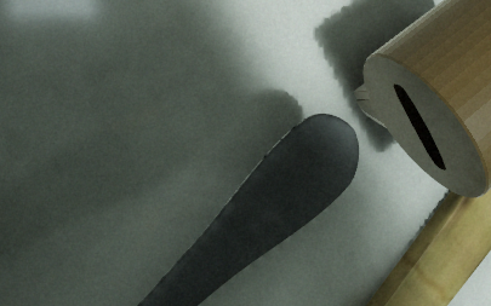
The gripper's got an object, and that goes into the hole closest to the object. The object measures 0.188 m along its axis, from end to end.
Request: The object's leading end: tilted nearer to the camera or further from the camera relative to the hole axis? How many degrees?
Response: 6° further
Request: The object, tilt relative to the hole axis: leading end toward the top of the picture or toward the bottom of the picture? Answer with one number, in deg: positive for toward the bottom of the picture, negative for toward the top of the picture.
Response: -4
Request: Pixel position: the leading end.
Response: (352, 130)
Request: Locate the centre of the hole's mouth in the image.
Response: (420, 128)
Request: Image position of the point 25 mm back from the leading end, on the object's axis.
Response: (279, 197)
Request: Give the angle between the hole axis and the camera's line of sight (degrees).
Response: 70
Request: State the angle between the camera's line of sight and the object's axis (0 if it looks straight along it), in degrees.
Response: 68
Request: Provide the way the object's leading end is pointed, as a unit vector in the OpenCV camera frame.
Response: [0.67, -0.60, 0.44]
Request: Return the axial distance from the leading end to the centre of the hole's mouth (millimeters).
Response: 13.6
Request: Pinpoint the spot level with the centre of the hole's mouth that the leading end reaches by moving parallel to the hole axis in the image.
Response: (392, 98)
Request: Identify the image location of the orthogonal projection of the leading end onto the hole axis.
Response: (380, 161)
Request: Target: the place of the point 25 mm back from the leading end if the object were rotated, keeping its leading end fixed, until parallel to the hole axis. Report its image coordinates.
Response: (272, 193)
